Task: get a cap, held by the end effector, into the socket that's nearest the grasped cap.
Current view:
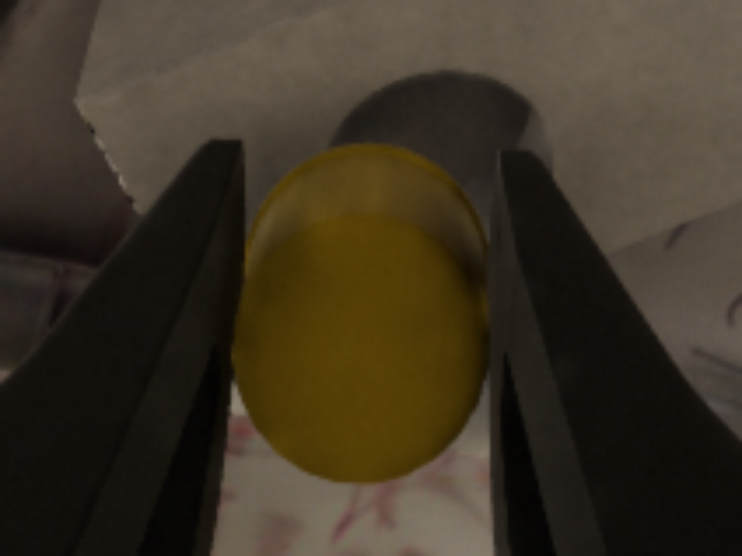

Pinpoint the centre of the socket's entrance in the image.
(439, 172)
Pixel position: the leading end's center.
(367, 269)
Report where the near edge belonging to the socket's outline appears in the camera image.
(426, 72)
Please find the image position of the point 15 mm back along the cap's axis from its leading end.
(362, 332)
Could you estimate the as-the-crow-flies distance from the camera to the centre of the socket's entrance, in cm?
13.4 cm
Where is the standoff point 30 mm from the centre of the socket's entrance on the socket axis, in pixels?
(485, 424)
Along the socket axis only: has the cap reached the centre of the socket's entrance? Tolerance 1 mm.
No
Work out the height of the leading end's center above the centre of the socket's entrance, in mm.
14 mm
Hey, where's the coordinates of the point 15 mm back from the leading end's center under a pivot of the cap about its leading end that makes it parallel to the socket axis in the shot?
(379, 409)
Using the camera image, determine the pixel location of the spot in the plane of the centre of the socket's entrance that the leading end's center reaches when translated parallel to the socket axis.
(358, 170)
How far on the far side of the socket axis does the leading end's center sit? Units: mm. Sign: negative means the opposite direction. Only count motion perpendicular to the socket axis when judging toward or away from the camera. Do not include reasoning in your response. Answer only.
-2
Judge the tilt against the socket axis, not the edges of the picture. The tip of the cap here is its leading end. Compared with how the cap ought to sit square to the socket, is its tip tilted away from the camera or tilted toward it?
Away from the camera
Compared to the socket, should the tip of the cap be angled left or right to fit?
Left.
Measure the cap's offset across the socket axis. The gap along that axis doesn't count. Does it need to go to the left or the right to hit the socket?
right
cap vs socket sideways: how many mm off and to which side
8 mm, left
